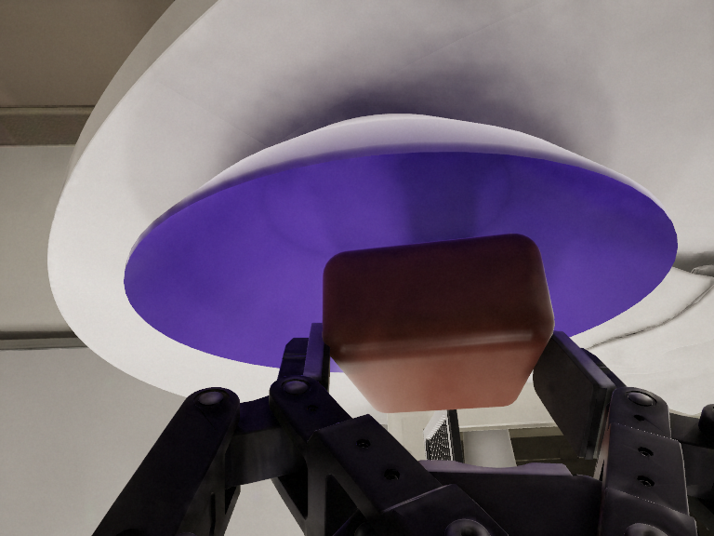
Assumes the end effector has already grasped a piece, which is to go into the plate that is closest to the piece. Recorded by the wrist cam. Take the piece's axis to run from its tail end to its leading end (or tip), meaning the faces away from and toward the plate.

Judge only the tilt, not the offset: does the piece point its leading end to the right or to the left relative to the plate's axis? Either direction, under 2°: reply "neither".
neither
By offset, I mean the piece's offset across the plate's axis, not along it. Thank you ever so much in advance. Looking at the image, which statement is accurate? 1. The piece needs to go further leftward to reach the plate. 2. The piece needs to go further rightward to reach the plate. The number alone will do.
1
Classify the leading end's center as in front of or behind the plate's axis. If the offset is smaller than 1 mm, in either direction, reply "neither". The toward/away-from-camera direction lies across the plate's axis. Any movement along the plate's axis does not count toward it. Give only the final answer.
in front
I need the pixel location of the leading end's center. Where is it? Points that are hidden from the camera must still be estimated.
(432, 296)
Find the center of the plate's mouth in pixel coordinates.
(393, 308)
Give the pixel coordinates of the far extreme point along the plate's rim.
(405, 368)
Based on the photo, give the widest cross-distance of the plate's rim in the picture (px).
542 px
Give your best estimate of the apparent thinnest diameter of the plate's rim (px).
213 px
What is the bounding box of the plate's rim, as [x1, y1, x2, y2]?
[130, 152, 670, 369]
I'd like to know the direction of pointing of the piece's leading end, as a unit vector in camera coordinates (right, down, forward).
[-0.03, -0.90, 0.44]
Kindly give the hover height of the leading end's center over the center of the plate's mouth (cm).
0.08 cm
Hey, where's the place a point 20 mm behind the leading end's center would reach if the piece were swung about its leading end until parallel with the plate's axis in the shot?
(438, 347)
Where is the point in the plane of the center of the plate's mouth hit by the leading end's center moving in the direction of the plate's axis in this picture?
(432, 294)
